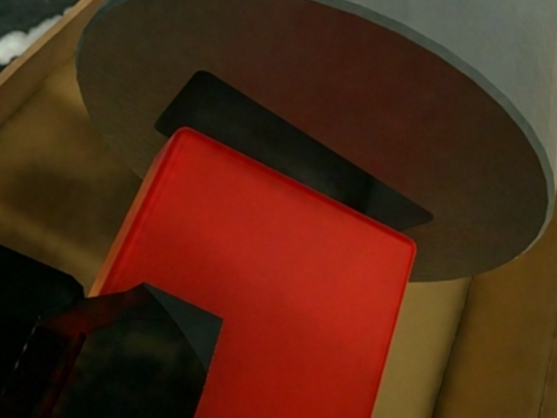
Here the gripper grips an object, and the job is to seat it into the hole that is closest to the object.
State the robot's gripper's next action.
Tilt the object's back end 9.9° towards the camera, pivoting on its leading end. Turn it 3.7° clockwise, as seen from its back end. Move the object 2.7 mm away from the camera. Then push it straight in.
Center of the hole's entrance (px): (286, 170)
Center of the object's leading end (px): (282, 193)
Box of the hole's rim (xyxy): [150, 66, 440, 247]
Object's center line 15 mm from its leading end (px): (233, 321)
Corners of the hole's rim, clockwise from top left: (200, 66), (440, 218), (350, 247), (150, 127)
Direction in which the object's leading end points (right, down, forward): [0.37, -0.85, 0.38]
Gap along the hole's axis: 4.5 mm
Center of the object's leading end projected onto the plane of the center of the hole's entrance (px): (294, 161)
